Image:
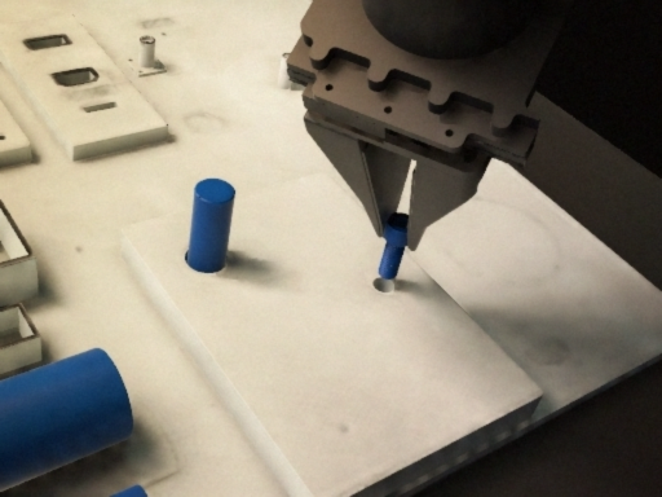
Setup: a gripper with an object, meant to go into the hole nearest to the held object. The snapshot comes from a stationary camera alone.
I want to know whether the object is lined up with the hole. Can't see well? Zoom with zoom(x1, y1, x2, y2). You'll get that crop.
zoom(330, 210, 460, 340)
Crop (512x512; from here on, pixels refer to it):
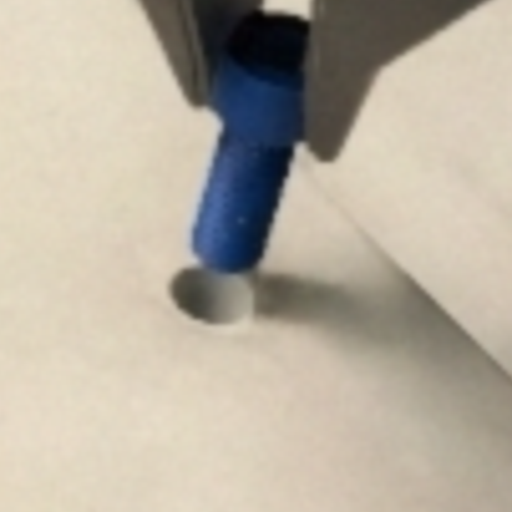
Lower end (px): (226, 248)
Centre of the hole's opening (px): (211, 294)
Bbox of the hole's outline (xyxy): [170, 265, 252, 323]
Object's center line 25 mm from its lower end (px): (278, 69)
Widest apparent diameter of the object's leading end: 75 px
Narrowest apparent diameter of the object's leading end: 50 px
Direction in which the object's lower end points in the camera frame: [-0.17, 0.74, 0.66]
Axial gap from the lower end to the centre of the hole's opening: 5.0 mm
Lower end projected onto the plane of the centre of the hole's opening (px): (216, 282)

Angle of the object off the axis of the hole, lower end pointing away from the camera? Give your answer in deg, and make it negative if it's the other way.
1

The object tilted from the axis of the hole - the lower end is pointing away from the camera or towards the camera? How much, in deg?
Away, 1°

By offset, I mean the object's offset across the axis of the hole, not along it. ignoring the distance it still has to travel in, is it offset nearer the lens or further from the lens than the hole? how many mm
further from the lens, 2.1 mm
